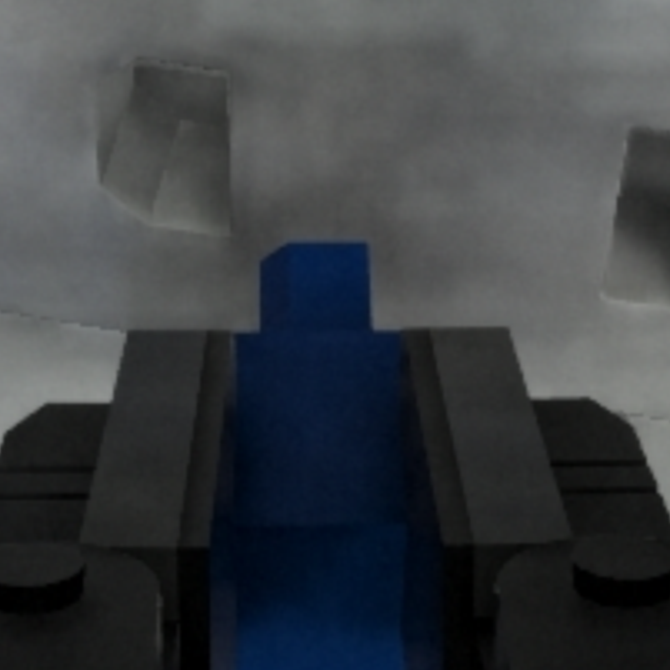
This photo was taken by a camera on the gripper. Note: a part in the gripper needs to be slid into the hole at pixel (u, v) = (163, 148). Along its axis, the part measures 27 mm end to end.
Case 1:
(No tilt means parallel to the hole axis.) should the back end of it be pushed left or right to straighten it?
left
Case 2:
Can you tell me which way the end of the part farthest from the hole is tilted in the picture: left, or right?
Right
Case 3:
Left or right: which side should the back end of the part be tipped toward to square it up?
Left
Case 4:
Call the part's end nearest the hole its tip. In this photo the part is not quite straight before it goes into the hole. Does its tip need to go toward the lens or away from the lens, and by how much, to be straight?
Toward the lens, 7°
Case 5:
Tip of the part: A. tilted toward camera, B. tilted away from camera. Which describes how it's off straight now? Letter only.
B
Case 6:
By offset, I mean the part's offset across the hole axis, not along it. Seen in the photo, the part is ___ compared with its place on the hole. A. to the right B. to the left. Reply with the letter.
A
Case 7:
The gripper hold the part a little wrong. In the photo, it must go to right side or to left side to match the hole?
Left side
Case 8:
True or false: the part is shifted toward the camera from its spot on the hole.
False
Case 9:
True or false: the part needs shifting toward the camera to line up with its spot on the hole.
True
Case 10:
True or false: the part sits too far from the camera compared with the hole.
True
